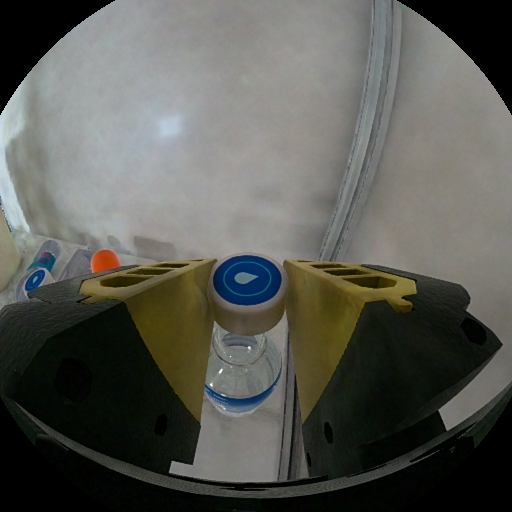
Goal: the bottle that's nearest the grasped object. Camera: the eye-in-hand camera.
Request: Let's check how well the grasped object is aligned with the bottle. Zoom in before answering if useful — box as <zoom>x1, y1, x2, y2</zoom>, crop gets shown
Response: <zoom>190, 250, 310, 370</zoom>
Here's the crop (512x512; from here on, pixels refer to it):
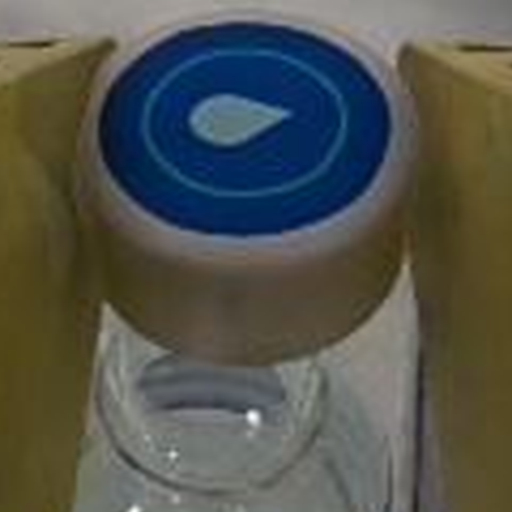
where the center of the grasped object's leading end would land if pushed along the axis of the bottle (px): (233, 341)

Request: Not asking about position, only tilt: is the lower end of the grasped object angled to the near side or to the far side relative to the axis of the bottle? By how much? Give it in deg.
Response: 1.0° to the far side

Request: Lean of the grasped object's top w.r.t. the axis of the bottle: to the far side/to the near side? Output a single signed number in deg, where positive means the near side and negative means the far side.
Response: +1.0
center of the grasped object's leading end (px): (245, 225)
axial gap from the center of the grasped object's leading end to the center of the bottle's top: 23 mm

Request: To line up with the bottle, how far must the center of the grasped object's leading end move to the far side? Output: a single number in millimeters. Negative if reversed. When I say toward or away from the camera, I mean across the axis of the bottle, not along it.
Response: +1
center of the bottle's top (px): (216, 335)

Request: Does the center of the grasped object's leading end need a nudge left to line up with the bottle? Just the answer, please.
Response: yes
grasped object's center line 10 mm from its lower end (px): (244, 158)
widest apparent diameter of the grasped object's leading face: 320 px
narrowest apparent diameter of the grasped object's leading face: 257 px

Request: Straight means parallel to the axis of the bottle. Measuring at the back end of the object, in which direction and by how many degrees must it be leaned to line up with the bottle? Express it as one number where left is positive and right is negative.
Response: -4.2°

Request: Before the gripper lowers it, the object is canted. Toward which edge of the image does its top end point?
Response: Left
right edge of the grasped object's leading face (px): (406, 231)
